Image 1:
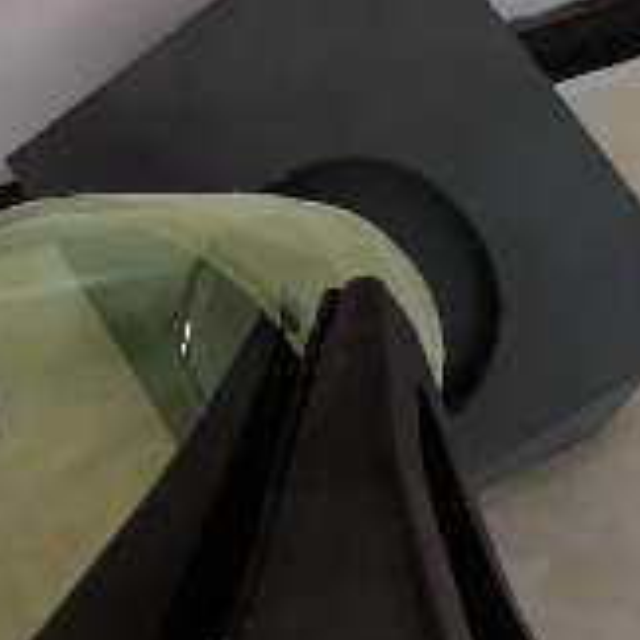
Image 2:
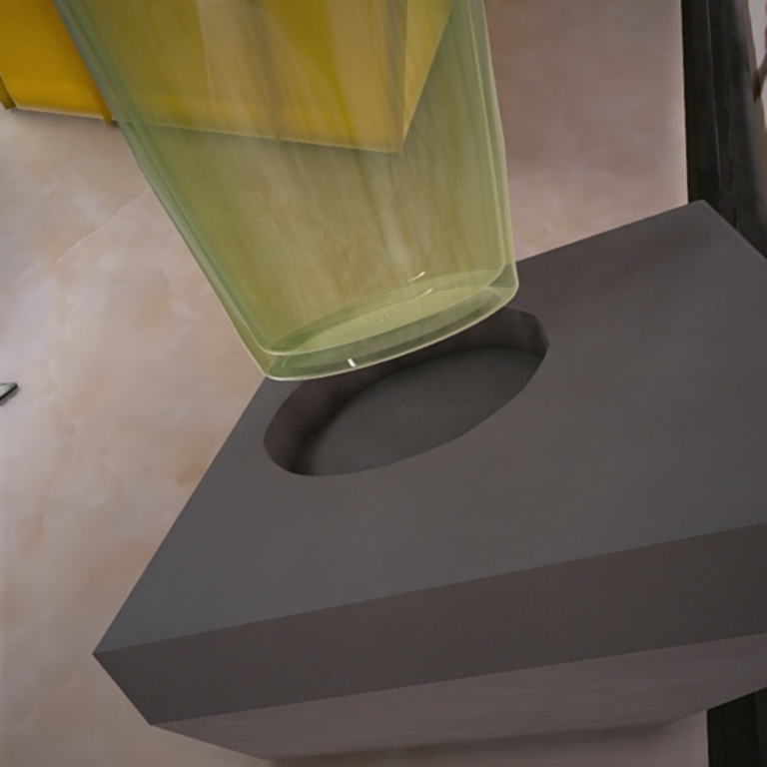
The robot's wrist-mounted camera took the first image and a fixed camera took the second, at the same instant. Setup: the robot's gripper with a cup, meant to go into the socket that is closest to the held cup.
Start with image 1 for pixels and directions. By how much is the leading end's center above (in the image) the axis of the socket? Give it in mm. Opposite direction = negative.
-7

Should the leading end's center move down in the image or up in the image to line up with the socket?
Up

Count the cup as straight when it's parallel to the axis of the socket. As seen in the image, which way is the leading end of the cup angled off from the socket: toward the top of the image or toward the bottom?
top
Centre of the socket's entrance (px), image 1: (349, 301)
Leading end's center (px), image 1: (306, 338)
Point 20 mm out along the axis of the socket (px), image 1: (335, 316)
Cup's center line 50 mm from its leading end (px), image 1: (209, 408)
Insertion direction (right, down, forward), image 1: [0.26, 0.06, 0.96]
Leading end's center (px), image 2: (389, 330)
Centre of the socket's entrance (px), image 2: (400, 380)
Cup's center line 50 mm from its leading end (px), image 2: (316, 113)
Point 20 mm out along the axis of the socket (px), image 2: (365, 301)
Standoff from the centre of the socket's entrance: 8 mm
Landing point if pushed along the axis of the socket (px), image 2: (402, 359)
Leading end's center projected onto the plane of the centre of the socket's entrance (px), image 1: (313, 331)

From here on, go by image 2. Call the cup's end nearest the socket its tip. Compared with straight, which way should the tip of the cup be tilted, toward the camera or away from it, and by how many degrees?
Away from the camera, 9°
